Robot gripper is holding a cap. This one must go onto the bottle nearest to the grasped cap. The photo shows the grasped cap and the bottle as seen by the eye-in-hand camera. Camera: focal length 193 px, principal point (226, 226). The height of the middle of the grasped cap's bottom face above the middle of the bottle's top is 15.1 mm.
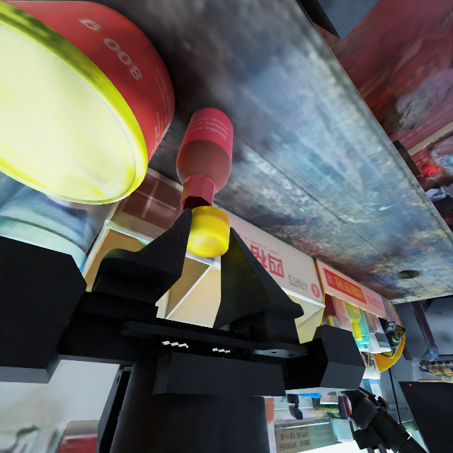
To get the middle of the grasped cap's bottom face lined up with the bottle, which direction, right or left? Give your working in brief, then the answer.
Leading end at (209, 218), bottle at (196, 206)
Gap along the axis ≈ 15.1 mm
Pushed straight on, it lands at (211, 205)
Its miss has a component of 14.4 px right
Scale that way ≈ 1.18 px/mm
Offset = 14.4 / 1.18 = 12.2 mm
Final answer: Left

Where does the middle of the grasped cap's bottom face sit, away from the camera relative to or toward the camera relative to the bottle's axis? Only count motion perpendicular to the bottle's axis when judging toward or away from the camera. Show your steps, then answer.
Leading end at (209, 218), bottle at (196, 206)
Gap along the axis ≈ 15.1 mm
Pushed straight on, it lands at (211, 205)
Its miss has a component of 4.0 px toward the camera
Scale that way ≈ 0.8 px/mm
Offset = 4.0 / 0.8 = 5.0 mm
Final answer: Toward
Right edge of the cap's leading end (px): (229, 222)
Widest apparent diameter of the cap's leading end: 42 px
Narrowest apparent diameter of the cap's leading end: 26 px
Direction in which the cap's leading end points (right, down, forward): [0.07, -0.79, 0.61]
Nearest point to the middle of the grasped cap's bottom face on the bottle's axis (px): (193, 220)
